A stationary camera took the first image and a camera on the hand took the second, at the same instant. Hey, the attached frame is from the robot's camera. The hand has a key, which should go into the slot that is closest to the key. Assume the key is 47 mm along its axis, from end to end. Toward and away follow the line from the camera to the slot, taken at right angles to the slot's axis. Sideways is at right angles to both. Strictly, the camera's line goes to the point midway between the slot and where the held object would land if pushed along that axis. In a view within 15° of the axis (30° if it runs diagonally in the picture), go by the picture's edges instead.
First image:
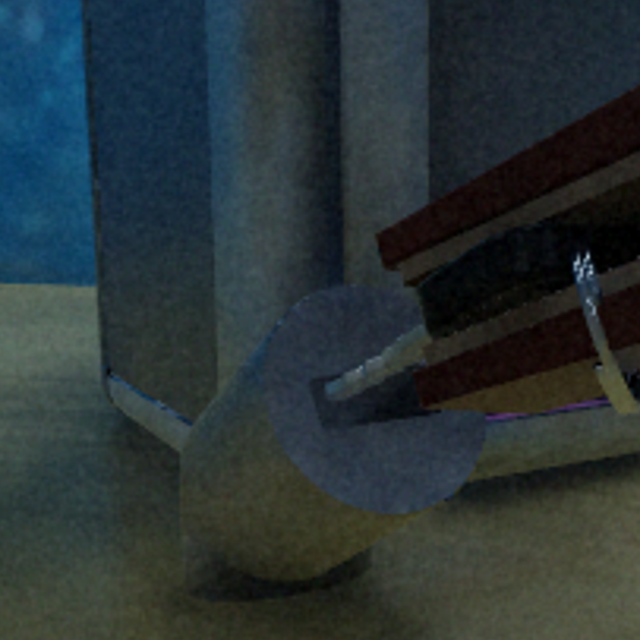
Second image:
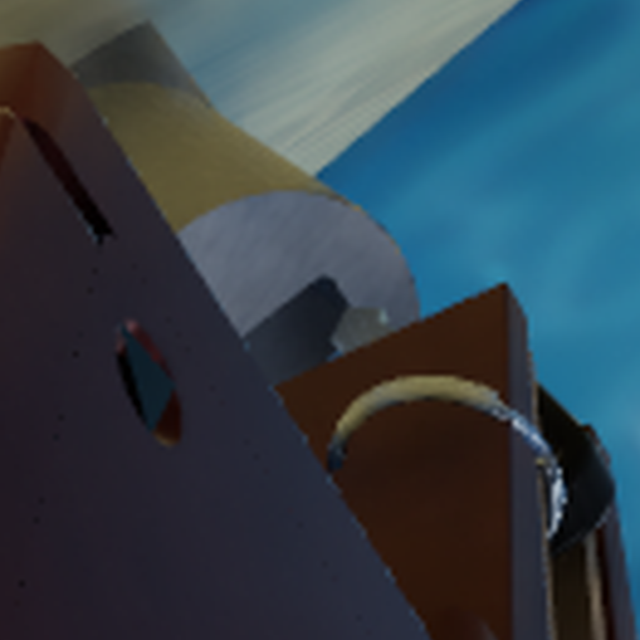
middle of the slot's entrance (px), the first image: x=378, y=395
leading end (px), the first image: x=329, y=396
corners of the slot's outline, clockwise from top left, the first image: x=307, y=378, x=431, y=362, x=446, y=412, x=322, y=431
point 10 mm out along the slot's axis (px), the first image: x=413, y=365
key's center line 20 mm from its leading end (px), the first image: x=436, y=337
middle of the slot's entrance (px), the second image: x=265, y=362
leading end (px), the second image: x=350, y=314
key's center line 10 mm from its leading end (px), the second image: x=379, y=363
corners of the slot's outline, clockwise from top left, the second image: x=164, y=396, x=327, y=269, x=363, y=328, x=203, y=455
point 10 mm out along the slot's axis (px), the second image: x=314, y=403
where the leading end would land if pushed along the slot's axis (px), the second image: x=338, y=305
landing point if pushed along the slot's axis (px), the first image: x=321, y=403
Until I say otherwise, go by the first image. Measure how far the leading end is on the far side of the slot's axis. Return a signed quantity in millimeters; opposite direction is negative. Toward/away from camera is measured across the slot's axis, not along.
-6.9
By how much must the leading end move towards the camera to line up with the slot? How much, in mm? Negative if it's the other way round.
-6.9
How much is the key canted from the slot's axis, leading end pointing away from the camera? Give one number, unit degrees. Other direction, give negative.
-9
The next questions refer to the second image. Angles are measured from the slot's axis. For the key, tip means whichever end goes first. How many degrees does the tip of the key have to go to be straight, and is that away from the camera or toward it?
7°, toward the camera
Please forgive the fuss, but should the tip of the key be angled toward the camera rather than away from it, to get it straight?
Yes
